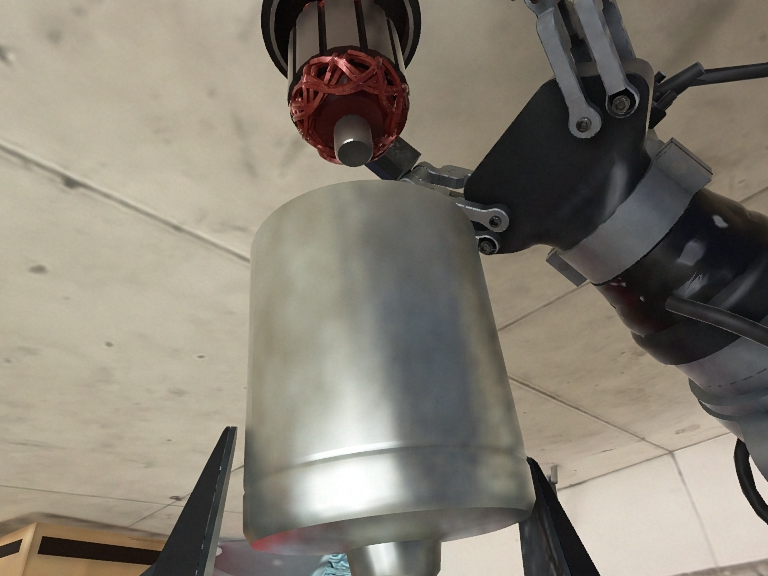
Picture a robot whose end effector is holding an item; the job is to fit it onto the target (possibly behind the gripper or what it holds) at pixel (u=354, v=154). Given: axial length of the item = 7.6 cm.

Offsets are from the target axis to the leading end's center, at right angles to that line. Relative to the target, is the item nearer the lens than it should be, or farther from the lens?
Farther

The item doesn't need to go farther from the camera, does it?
No, it doesn't.

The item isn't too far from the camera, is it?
Yes, it is.

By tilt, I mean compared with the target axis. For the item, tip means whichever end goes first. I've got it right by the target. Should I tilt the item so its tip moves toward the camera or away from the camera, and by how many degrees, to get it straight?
Tip away from the camera, 5°

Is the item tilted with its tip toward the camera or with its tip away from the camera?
It's tilted 5° with its tip toward the camera.

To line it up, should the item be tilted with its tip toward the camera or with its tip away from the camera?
Tilt it 5° with its tip away from the camera.
